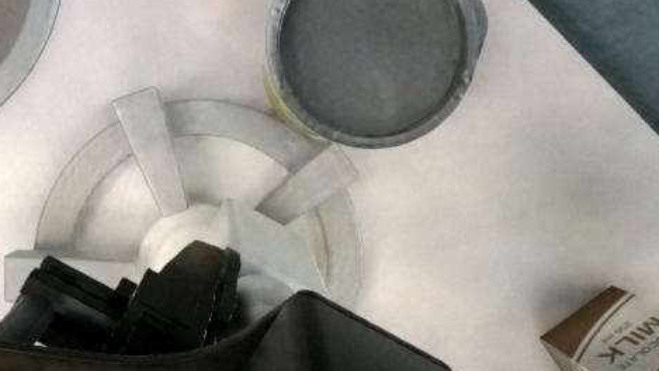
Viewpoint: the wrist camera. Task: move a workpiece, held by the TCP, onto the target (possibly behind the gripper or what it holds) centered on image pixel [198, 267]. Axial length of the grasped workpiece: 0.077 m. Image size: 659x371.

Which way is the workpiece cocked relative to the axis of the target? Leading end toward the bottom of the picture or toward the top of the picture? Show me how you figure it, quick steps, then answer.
Leading end at [245, 258]
50 mm back along its center line: [255, 315]
If it were straight, that would be at [250, 301]
The difference has a component of 14.1 px toward the bottom of the picture
At about 3.85 px/mm, that's 14.1 / 3.85 = 3.7 mm
Its rear end leans asin(3.7 / 50) = 4° that way, so its leading end points toward the top of the picture
Answer: Up
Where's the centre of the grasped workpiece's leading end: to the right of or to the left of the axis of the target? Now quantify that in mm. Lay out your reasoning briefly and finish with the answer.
Leading end at [245, 258], target at [198, 267]
Gap along the axis ≈ 16.2 mm
Pushed straight on, it lands at [244, 248]
Its miss has a component of 46.2 px to the right
Scale that way ≈ 2.59 px/mm
Offset = 46.2 / 2.59 = 17.8 mm
Answer: 17.8 mm right
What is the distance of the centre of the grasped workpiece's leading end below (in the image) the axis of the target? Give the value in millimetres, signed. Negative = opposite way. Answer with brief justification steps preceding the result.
Leading end at [245, 258], target at [198, 267]
Gap along the axis ≈ 16.2 mm
Pushed straight on, it lands at [244, 248]
Its miss has a component of 18.2 px toward the top of the picture
Scale that way ≈ 2.6 px/mm
Offset = 18.2 / 2.6 = 7.0 mm
Answer: -7.0
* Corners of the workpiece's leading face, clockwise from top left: [227, 194], [309, 239], [263, 320], [181, 276]
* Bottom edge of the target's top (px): [198, 313]
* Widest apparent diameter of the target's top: 93 px
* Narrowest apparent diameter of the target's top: 91 px
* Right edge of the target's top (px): [244, 267]
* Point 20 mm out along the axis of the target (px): [194, 281]
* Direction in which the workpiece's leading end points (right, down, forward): [-0.05, -0.06, 1.00]
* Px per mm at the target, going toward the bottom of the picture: 2.6
